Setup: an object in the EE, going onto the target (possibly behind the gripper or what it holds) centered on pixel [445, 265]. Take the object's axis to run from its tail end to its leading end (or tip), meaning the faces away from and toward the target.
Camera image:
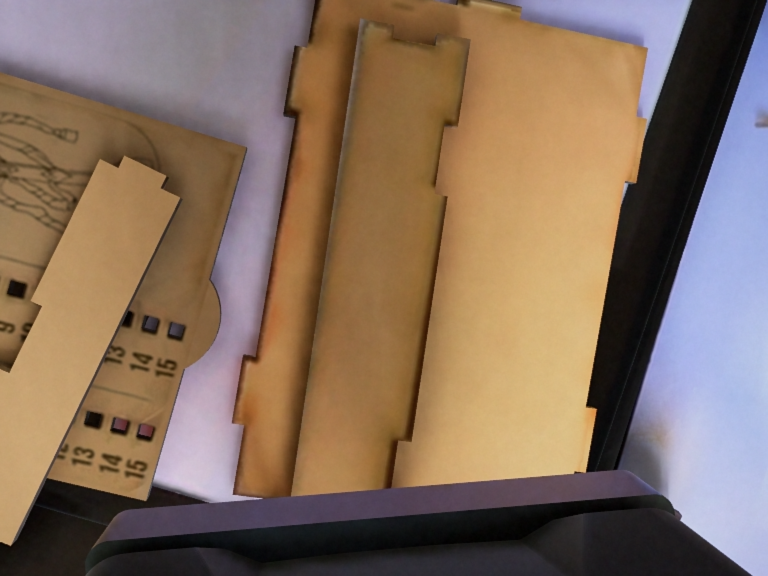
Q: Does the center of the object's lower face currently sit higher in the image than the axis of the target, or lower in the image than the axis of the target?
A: lower
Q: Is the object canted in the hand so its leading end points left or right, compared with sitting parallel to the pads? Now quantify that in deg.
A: 1° right
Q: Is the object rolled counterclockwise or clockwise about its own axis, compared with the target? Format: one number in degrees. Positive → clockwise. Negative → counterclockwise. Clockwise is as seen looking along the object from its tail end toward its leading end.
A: -1
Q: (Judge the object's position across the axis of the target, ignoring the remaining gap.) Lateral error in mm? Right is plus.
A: -18.6 mm
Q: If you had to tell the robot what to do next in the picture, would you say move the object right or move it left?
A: I'd say move it right.
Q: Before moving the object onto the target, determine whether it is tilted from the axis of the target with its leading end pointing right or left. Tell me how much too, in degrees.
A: 1° right
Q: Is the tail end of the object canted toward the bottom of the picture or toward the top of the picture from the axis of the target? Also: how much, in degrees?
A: 1° up
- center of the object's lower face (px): (368, 318)
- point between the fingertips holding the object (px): (339, 519)
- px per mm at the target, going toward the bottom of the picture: 4.2
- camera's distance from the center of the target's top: 16.0 cm
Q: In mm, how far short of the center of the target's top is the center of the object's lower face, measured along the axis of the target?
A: Hard to tell when looking along the axis: roughly 0 to 10 mm. A side view would help.
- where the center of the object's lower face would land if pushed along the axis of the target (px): (367, 317)
